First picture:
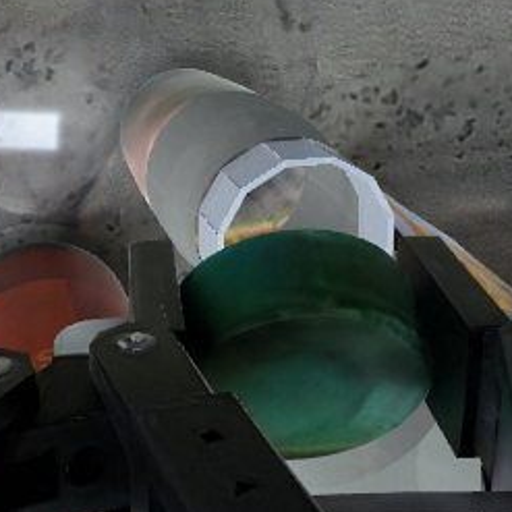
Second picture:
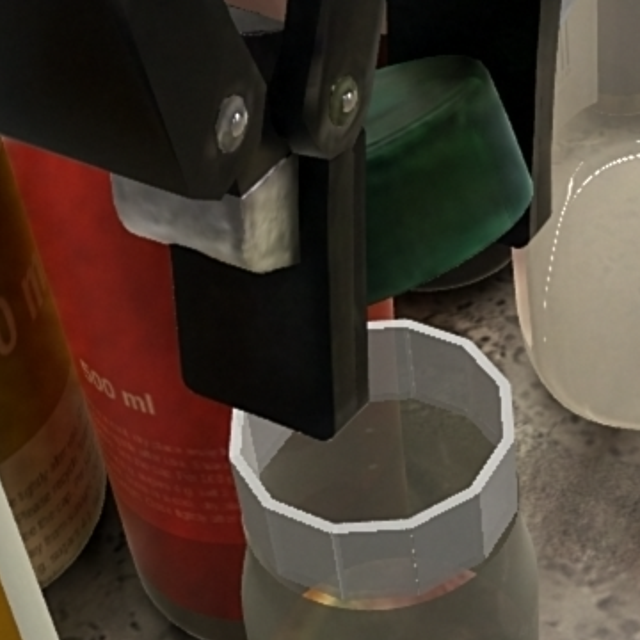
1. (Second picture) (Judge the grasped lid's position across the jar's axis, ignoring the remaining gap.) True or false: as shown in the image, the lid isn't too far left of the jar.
True
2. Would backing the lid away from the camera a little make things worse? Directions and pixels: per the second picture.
Yes
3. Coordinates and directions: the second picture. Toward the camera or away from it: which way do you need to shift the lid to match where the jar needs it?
Toward
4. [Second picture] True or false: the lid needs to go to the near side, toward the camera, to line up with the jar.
True
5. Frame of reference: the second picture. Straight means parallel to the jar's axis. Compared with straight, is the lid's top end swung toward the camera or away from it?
The top end is swung away from the camera.
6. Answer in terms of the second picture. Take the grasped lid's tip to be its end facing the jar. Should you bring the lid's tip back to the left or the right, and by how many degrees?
The left, 15°
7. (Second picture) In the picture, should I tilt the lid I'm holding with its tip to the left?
Yes
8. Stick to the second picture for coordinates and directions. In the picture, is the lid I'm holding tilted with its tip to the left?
No
